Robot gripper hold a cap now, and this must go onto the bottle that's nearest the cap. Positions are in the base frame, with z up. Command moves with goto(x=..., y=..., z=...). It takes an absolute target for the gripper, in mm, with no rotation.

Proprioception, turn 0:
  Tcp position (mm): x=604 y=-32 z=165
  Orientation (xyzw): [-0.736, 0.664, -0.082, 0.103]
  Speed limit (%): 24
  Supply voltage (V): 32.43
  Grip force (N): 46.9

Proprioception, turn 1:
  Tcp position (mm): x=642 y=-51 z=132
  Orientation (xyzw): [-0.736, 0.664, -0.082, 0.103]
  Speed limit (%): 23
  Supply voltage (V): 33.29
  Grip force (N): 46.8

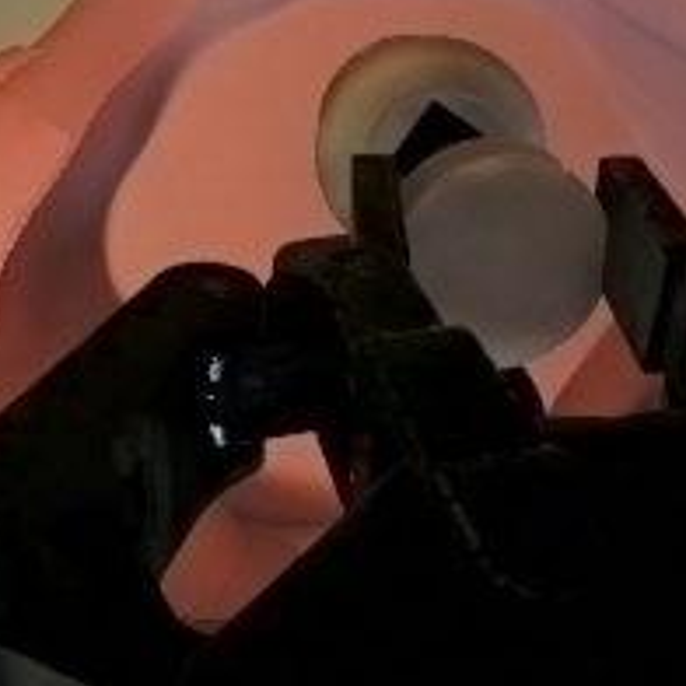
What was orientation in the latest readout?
[-0.736, 0.664, -0.082, 0.103]
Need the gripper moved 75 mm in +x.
goto(x=717, y=-51, z=132)
